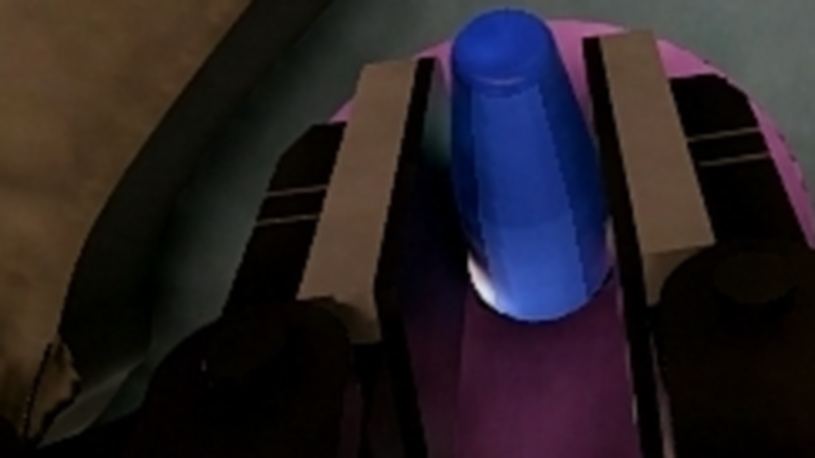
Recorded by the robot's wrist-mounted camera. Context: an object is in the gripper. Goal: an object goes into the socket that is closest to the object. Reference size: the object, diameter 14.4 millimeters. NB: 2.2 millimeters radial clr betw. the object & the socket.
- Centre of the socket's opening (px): (536, 234)
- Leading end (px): (540, 254)
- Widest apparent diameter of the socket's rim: 182 px
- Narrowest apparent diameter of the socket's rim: 160 px
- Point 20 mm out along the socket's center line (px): (514, 122)
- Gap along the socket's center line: 2.6 mm
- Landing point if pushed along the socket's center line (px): (543, 268)

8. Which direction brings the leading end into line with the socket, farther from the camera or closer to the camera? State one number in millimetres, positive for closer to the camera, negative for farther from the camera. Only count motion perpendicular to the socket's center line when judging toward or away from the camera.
-3.9

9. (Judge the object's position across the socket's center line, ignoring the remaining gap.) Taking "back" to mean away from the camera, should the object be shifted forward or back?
back

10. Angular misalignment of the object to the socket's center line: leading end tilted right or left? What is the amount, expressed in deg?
0°

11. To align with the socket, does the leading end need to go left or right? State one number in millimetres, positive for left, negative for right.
0.1
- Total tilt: 0°
